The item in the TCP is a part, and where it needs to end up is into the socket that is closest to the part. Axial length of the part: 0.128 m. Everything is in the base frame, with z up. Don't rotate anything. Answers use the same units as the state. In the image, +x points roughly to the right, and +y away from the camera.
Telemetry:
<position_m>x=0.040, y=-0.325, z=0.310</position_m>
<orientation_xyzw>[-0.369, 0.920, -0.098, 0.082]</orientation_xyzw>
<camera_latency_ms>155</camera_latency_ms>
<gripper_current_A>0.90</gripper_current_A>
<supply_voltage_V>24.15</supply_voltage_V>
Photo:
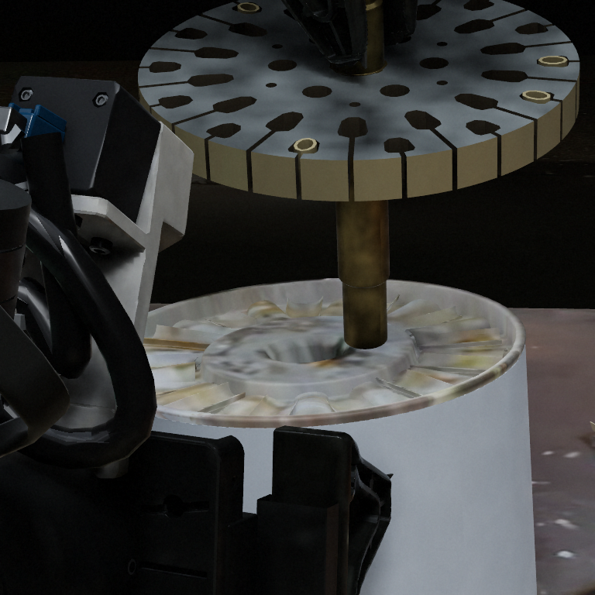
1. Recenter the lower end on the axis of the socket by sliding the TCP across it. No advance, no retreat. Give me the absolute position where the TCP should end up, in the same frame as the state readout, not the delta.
x=0.022, y=-0.324, z=0.310
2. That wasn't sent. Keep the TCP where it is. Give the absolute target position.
x=0.040, y=-0.325, z=0.310
